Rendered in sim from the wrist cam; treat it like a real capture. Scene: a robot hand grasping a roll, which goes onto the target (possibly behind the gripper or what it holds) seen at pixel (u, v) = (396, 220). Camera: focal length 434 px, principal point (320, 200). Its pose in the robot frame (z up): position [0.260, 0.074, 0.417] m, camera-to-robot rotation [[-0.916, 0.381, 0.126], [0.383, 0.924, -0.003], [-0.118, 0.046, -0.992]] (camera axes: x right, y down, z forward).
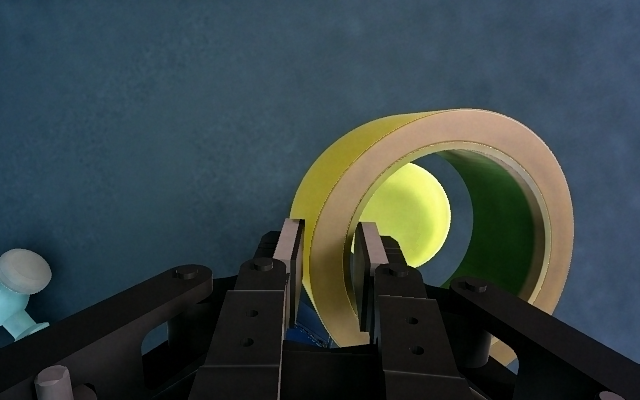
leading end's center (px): (399, 225)
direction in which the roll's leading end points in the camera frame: [-0.21, -0.15, 0.97]
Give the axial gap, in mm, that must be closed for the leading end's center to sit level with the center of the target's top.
Can't tell exactly from nearly end-on: probably 8 to 32 mm. A side view would help.
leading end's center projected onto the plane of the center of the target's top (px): (396, 221)
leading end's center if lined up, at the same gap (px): (398, 225)
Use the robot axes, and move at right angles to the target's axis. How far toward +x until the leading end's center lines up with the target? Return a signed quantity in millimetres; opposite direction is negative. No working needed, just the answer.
0
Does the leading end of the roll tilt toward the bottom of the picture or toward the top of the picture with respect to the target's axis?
up
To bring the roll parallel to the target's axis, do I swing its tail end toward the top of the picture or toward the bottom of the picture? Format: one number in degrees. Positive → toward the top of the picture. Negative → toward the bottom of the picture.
+6.2
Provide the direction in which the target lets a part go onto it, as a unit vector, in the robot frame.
[0.00, 0.00, -1.00]
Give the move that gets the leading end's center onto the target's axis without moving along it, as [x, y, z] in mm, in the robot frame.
[0.3, -0.3, 0.0]
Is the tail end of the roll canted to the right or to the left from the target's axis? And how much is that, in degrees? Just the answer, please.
18.7° right
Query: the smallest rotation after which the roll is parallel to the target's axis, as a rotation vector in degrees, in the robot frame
[13, 15, 0]
